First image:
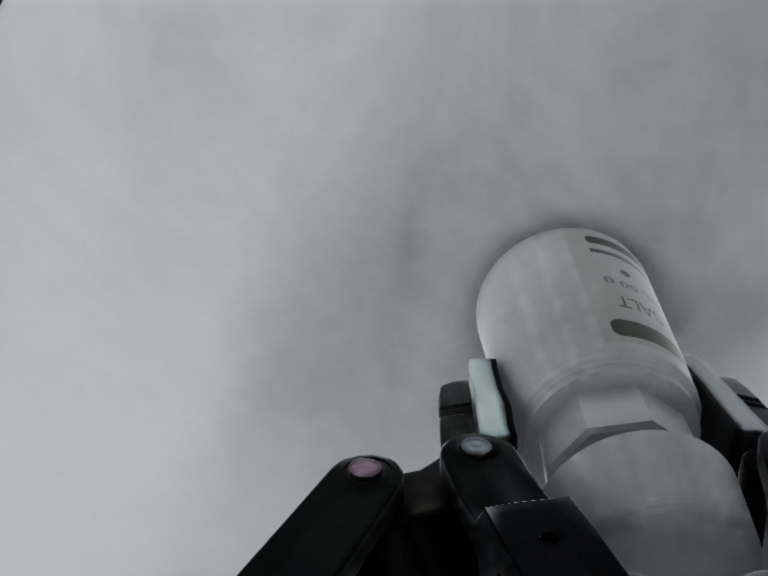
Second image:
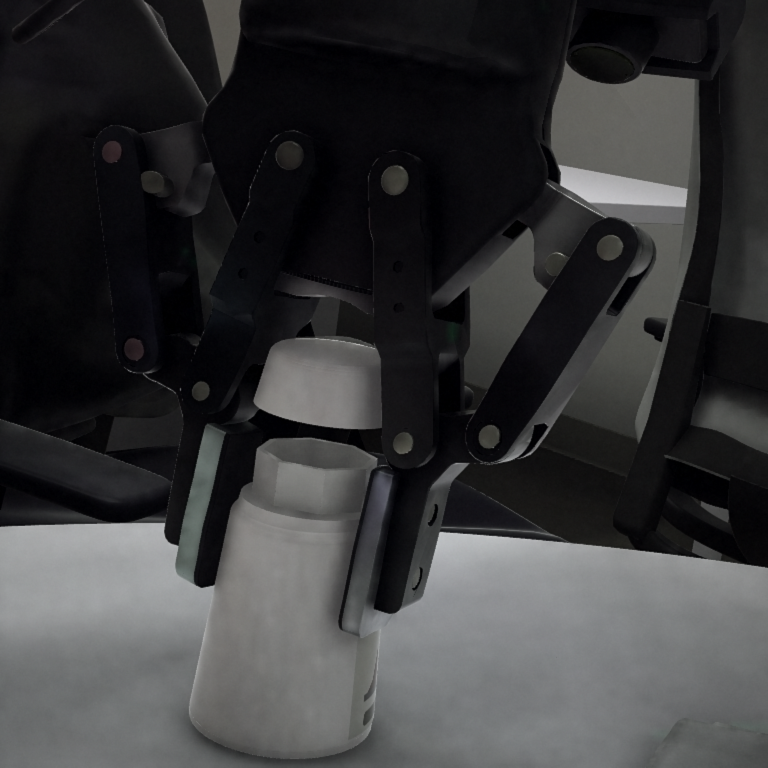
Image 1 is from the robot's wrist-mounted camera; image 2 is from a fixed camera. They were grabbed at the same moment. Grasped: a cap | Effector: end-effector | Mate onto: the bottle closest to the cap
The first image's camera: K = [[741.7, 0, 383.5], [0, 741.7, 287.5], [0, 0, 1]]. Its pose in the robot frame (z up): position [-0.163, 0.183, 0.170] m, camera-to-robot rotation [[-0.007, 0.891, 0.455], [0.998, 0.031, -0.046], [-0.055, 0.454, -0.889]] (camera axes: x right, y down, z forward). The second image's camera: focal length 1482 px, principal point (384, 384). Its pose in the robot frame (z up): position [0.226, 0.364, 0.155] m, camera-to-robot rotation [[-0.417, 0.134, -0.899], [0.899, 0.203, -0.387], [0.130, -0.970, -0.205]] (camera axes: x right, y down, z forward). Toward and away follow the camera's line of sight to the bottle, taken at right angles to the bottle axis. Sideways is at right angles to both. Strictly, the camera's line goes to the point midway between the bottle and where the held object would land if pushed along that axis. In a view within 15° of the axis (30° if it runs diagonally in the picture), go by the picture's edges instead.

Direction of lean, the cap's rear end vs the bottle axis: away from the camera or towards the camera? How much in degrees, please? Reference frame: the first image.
1° towards
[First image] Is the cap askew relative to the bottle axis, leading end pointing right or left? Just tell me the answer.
Left
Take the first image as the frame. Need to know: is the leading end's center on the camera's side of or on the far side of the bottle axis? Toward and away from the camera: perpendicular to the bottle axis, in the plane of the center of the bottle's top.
Camera's side
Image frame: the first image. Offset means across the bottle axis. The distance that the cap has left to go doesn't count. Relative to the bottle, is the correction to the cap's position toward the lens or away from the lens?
Away from the lens
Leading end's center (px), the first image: (636, 514)
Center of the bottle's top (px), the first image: (624, 483)
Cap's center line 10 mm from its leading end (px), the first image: (654, 561)
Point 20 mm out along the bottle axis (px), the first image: (654, 573)
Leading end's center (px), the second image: (325, 409)
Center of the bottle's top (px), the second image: (318, 453)
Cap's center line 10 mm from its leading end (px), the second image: (331, 367)
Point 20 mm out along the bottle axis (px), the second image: (328, 369)
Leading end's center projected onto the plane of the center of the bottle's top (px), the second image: (320, 451)
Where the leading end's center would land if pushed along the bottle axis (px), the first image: (622, 473)
